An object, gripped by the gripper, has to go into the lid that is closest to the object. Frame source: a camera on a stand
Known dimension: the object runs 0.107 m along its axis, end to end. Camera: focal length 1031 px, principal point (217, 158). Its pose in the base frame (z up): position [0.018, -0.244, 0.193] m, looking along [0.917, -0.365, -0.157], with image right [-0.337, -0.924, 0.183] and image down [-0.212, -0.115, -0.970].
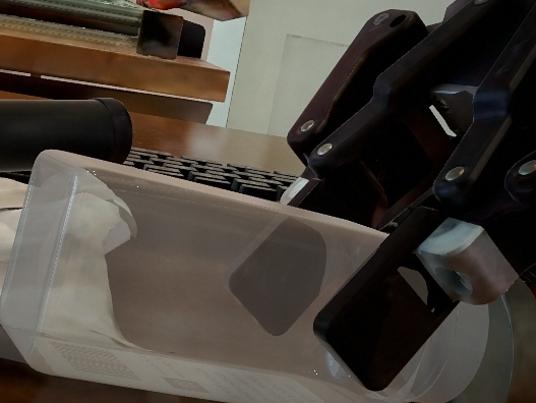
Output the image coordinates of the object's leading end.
(441, 331)

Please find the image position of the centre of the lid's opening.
(456, 352)

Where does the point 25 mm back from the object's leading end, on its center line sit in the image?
(357, 314)

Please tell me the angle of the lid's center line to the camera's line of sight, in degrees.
55

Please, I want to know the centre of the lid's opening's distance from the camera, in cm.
26.7 cm

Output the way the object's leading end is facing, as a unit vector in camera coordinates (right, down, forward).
[0.89, 0.23, 0.39]

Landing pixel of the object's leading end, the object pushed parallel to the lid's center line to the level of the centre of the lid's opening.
(449, 332)

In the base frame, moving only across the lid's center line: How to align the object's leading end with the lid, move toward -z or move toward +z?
-z

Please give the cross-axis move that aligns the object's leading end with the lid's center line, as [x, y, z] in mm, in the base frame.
[-4.7, 0.0, -3.4]

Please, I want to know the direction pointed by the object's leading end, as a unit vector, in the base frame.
[0.01, -0.99, -0.12]

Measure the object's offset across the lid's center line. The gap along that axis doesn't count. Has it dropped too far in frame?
No

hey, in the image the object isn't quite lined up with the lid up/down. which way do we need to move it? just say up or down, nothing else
down

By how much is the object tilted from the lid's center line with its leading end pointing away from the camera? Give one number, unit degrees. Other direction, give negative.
+3

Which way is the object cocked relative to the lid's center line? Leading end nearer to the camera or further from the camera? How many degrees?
3° further

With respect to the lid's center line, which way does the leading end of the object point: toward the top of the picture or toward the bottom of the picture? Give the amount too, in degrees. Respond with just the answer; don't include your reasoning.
6° down

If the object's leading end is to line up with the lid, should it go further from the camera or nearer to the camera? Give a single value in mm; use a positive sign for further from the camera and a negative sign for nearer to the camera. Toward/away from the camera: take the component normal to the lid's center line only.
-3.3

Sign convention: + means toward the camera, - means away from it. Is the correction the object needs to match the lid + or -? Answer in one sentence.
The correction is +.
